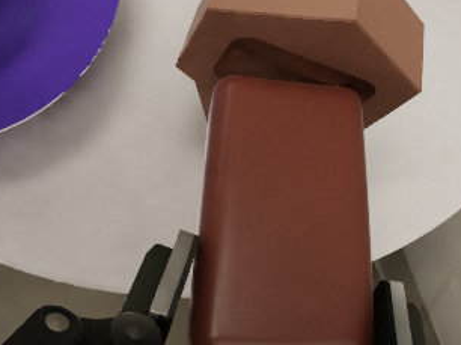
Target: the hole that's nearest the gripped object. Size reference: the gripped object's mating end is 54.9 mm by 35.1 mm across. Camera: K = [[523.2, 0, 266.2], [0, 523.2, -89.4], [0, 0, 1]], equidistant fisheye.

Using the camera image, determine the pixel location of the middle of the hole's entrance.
[292, 82]
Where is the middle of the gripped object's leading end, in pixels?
[283, 96]
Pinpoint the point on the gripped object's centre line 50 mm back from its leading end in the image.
[280, 221]
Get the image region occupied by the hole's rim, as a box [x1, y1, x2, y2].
[207, 30, 384, 123]
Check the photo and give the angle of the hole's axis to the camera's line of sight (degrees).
61°
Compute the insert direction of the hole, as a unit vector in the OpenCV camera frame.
[0.22, -0.65, 0.73]
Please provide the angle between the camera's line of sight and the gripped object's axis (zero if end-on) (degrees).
62°
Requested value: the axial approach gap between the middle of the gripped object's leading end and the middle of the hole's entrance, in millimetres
7.6 mm
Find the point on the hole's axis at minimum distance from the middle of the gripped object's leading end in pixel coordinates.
[288, 99]
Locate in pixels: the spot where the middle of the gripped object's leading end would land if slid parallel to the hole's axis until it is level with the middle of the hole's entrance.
[287, 79]
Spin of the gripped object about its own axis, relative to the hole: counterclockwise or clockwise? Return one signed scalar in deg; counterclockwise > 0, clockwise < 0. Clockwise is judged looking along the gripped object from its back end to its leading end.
12
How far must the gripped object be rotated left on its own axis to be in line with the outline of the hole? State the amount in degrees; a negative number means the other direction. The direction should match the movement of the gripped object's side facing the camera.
-12
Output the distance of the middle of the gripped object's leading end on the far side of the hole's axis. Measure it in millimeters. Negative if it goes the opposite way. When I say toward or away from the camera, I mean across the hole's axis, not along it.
-1.6
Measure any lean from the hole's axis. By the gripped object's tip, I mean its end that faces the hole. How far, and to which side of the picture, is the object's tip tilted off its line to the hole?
10° to the left
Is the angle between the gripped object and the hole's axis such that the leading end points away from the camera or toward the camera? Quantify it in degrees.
away, 1°
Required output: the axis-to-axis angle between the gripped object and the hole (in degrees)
10°
